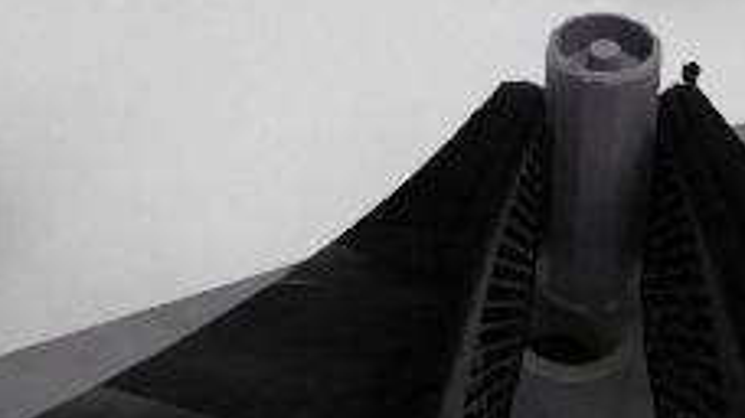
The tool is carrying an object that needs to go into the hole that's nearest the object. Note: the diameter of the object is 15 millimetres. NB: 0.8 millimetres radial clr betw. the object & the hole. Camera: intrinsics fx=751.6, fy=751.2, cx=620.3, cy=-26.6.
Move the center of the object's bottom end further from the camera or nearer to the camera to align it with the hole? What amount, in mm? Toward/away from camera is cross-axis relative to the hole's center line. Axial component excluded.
3.5 mm nearer

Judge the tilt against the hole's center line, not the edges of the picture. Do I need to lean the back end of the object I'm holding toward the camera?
Yes.

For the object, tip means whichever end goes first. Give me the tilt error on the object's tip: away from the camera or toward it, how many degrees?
Toward the camera, 3°

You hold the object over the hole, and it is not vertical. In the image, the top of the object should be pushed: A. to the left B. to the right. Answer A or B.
B

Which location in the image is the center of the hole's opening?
(571, 300)

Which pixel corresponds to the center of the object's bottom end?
(590, 269)

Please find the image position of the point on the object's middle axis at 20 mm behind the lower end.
(597, 156)

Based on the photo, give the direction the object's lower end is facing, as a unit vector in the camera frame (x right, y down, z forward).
[-0.06, 0.86, 0.50]

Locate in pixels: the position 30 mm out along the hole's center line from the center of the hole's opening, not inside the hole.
(603, 136)

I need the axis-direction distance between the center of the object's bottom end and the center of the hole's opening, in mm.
2.2

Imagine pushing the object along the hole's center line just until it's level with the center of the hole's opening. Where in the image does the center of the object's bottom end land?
(587, 279)

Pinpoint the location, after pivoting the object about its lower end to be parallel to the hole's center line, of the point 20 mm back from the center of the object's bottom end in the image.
(611, 165)

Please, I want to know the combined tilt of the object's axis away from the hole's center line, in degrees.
6
